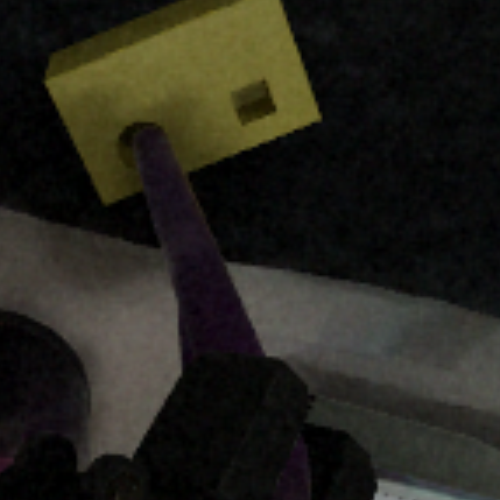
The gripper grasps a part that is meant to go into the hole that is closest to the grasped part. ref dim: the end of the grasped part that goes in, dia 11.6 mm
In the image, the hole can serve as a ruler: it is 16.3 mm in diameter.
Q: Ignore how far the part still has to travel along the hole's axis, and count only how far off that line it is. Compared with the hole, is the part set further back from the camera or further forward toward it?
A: Further forward

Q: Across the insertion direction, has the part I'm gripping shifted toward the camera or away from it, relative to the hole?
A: It has shifted toward the camera.

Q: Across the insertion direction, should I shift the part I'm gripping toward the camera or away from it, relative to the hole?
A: I should shift it away from the camera.

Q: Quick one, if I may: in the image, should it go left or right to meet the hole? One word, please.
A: left

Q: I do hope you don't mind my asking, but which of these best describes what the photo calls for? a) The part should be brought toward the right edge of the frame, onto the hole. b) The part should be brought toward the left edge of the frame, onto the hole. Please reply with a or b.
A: b

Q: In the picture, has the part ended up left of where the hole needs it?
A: No

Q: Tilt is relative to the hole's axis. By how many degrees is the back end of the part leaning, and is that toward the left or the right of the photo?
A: 4°, toward the right.

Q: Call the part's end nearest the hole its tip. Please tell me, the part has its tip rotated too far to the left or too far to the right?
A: Too far to the left.

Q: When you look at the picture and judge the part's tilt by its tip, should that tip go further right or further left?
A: The tip should go further right.
